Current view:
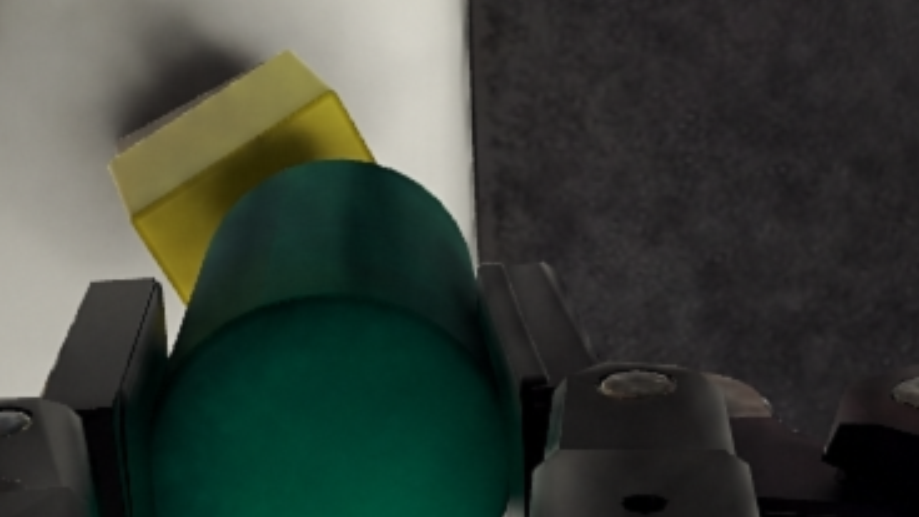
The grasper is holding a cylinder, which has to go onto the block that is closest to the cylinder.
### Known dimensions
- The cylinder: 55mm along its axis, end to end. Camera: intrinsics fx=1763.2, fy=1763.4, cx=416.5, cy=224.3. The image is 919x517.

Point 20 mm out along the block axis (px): [330, 296]

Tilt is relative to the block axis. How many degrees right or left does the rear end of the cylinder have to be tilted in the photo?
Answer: 14° right.
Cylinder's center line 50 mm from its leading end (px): [337, 461]
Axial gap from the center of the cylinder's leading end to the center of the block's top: 22.9 mm

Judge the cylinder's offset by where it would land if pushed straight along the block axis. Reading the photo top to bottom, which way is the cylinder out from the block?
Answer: Toward the top

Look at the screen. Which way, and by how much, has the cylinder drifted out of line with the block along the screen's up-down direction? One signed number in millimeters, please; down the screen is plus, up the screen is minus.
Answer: -1.7 mm

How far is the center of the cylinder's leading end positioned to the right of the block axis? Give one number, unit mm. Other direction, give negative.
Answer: 0.1
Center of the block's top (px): [291, 249]
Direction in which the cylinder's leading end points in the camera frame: [-0.04, -0.25, 0.97]
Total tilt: 14°
